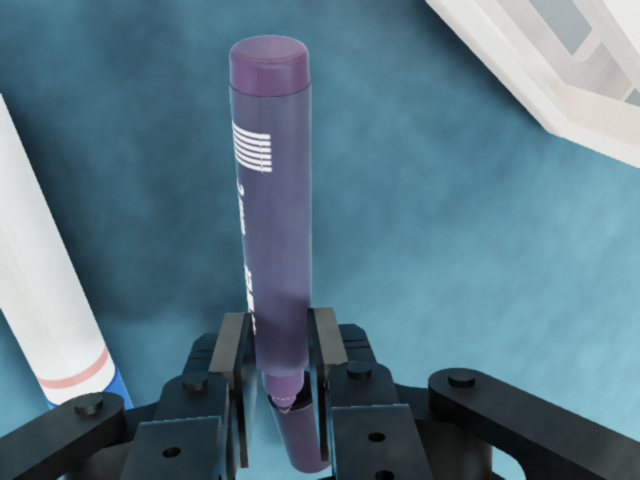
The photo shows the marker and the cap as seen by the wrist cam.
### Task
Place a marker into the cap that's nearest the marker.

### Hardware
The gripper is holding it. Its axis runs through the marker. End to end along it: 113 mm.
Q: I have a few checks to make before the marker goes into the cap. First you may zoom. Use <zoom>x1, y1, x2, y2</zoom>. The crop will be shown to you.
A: <zoom>180, 290, 370, 480</zoom>
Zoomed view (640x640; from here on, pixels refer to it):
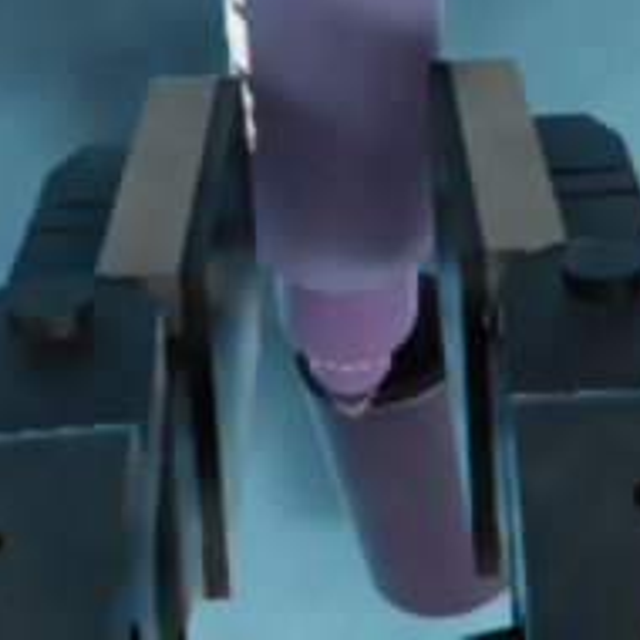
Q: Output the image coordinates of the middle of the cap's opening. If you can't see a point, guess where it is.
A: (384,335)
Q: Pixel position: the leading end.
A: (352,409)
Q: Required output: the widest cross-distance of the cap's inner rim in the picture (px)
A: 132 px
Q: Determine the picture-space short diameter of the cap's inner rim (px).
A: 94 px
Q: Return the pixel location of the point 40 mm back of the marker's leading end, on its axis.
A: (338,92)
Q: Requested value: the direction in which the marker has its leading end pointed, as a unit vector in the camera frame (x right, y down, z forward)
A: [-0.01, 0.80, 0.60]
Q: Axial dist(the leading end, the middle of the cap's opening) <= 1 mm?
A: yes
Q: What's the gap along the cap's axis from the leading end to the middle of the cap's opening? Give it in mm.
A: 0.8 mm
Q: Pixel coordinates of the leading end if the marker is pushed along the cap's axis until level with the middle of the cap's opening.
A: (354,415)
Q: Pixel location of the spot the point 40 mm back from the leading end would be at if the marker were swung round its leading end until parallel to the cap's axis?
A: (245,74)
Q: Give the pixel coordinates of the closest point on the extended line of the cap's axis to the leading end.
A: (383,329)
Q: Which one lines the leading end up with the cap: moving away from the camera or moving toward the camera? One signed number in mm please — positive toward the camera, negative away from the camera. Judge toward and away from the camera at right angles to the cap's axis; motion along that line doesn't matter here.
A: -8.3
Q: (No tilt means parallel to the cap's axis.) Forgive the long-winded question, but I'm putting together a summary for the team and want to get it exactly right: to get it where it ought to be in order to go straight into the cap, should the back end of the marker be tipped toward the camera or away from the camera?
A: Away
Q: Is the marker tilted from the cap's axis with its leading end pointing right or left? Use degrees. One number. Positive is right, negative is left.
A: -10
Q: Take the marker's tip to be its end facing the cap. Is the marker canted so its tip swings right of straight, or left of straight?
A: Left
